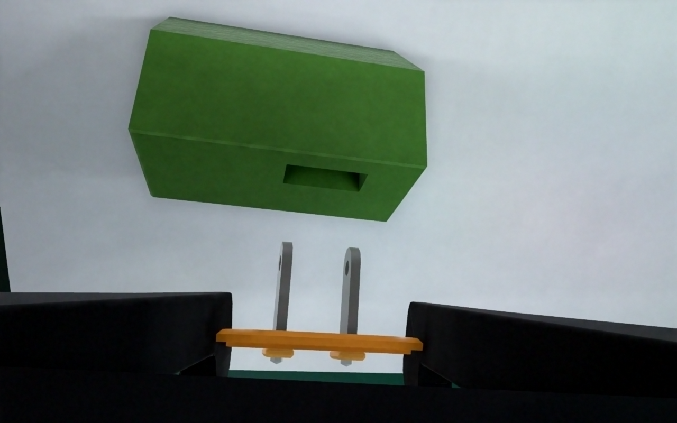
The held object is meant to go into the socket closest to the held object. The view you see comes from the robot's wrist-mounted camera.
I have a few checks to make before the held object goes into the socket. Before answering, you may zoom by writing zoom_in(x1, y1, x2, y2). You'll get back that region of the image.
zoom_in(110, 23, 510, 423)
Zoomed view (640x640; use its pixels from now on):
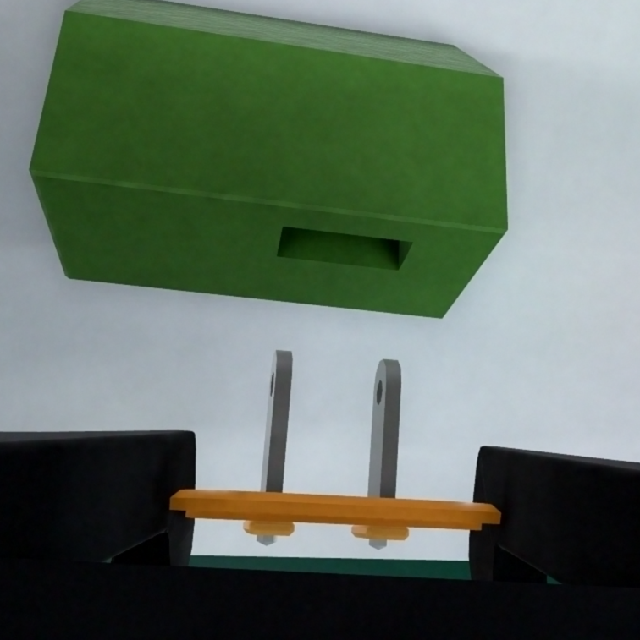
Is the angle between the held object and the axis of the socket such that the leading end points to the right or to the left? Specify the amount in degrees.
0°
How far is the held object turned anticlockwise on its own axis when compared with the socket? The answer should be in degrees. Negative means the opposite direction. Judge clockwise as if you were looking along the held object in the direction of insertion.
-2
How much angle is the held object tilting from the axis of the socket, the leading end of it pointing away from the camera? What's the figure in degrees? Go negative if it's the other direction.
-8
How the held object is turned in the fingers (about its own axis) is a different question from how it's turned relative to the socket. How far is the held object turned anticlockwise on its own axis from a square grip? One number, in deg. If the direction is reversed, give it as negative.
-10
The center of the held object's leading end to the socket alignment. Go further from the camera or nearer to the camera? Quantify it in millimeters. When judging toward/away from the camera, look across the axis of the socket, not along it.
10.3 mm further
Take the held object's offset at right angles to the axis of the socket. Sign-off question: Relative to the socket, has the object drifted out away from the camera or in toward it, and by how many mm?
In toward the camera, 10.3 mm
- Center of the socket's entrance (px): [343, 249]
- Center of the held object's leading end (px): [336, 356]
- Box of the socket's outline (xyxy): [276, 226, 413, 270]
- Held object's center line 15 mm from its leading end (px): [329, 490]
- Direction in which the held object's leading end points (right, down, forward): [0.04, -0.97, 0.25]
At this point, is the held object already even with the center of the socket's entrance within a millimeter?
No
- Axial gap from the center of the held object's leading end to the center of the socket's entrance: 18.7 mm
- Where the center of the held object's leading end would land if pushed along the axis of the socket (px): [344, 212]
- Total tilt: 8°
